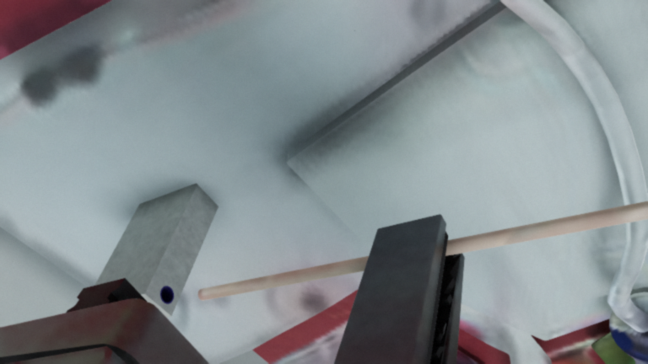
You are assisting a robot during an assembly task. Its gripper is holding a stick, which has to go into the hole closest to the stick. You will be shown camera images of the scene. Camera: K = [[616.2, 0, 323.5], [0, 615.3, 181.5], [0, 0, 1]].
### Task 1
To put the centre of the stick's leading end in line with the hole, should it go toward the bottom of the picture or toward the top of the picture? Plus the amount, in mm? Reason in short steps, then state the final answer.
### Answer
Leading end at (201, 294), hole at (167, 294)
Gap along the axis ≈ 16.3 mm
Pushed straight in, it lands at (168, 301)
Its miss has a component of 6.9 px toward the bottom of the picture
Scale that way ≈ 2.75 px/mm
Offset = 6.9 / 2.75 = 2.5 mm
=> 2.5 mm up
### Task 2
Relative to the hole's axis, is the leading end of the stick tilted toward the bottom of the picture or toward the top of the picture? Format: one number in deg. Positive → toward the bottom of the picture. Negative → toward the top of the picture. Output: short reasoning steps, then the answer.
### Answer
Leading end at (201, 294)
50 mm back along its center line: (318, 272)
If it were straight, that would be at (318, 270)
The difference has a component of 2.3 px toward the bottom of the picture
At about 3.22 px/mm, that's 2.3 / 3.22 = 0.7 mm
Its back end leans asin(0.7 / 50) = 1° that way, so its leading end points toward the top of the picture
=> -1
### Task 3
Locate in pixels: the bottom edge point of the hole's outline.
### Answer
(168, 302)
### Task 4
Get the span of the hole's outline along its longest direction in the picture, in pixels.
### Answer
15
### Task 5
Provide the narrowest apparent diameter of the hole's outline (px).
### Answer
11
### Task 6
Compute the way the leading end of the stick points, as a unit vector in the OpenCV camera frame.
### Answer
[-0.83, 0.23, 0.50]
